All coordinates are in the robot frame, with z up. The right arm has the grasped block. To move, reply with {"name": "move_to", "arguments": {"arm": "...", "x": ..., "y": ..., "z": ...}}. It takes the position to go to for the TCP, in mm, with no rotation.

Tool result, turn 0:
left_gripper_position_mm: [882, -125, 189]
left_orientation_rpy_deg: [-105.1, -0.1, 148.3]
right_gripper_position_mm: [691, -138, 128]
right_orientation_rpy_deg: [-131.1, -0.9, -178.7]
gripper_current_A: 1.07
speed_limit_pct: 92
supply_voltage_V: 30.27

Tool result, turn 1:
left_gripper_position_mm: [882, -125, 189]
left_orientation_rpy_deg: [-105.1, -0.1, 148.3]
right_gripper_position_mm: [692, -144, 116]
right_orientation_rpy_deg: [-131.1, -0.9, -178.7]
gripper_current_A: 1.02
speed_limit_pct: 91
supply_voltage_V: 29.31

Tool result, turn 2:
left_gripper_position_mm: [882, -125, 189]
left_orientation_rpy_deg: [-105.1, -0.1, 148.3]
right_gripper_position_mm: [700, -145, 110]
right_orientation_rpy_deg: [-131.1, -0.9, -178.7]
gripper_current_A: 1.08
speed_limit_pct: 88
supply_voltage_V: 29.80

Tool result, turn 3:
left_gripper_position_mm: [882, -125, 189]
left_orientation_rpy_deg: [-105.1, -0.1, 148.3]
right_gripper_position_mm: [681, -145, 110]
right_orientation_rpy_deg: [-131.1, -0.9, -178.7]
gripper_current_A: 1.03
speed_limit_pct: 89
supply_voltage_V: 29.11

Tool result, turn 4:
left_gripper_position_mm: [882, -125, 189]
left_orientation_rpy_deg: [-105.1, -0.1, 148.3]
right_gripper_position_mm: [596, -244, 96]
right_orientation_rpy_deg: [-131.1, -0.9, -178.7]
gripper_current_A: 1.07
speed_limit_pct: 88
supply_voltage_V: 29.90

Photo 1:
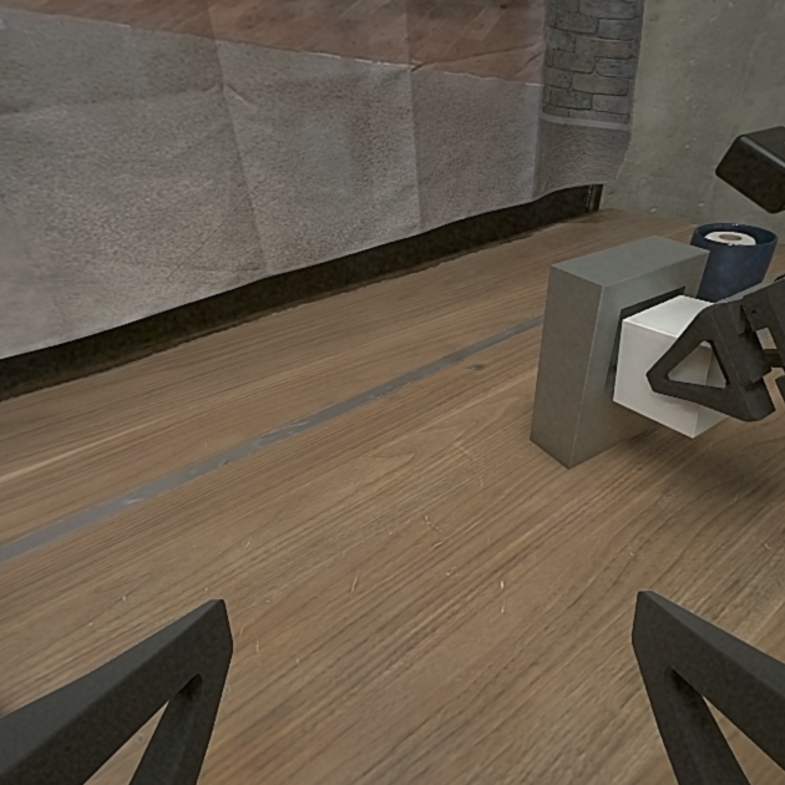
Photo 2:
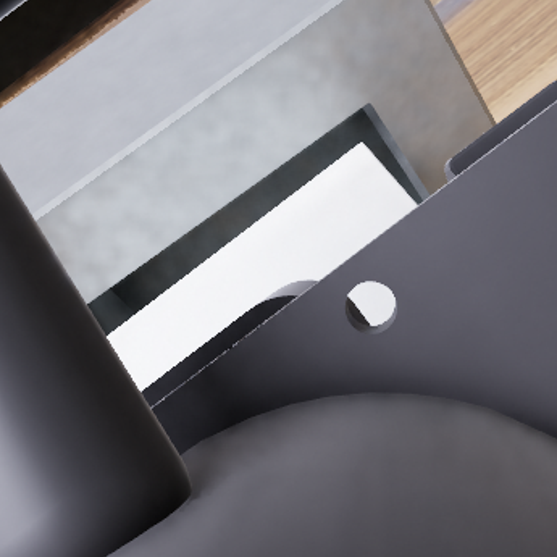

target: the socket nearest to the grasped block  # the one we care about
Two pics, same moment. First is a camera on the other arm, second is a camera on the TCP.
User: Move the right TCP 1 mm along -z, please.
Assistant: {"name": "move_to", "arguments": {"arm": "right", "x": 596, "y": -244, "z": 95}}
